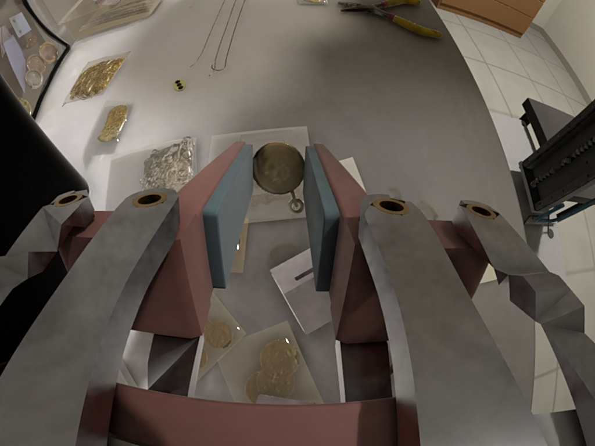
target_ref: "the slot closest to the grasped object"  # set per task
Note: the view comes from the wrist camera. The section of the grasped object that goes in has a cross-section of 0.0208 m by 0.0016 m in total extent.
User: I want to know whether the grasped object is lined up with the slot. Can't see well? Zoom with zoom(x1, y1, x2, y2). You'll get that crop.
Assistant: zoom(210, 90, 440, 320)
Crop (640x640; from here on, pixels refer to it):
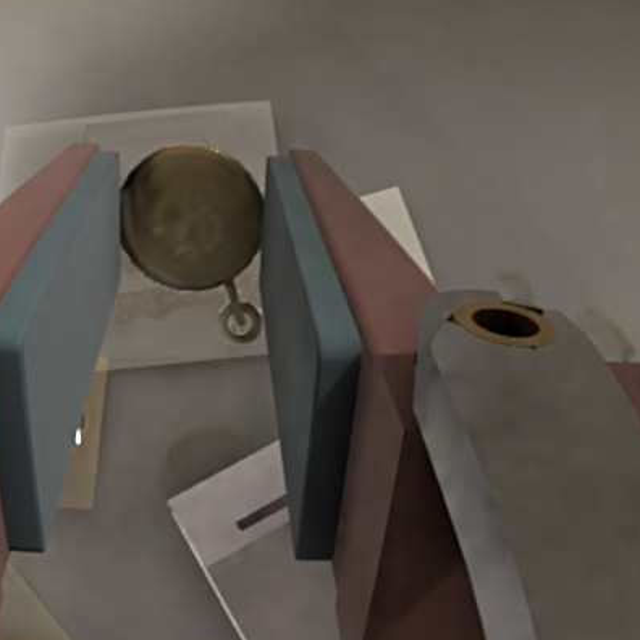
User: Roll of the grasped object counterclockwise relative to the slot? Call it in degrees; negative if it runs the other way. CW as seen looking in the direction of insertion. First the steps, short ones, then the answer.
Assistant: Across its leading end, its midline runs from (231, 349) to (266, 336)
Matched to the slot, that would run from (233, 351) to (264, 333)
So it's rolled about 20° clockwise
So: -20
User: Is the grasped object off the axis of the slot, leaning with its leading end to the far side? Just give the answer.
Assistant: yes
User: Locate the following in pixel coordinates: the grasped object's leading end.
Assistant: (248, 342)
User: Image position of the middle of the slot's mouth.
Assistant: (299, 492)
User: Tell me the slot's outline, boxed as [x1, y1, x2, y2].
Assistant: [236, 455, 362, 530]
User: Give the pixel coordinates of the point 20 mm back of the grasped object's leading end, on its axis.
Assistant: (193, 224)
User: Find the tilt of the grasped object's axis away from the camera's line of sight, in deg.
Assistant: 66
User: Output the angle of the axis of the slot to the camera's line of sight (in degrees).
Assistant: 63
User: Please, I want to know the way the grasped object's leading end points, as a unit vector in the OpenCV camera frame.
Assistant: [0.39, 0.81, 0.43]
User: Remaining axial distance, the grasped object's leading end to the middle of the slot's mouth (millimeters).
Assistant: 26.0 mm
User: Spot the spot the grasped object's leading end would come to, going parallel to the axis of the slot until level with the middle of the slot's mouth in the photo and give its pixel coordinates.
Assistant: (313, 485)
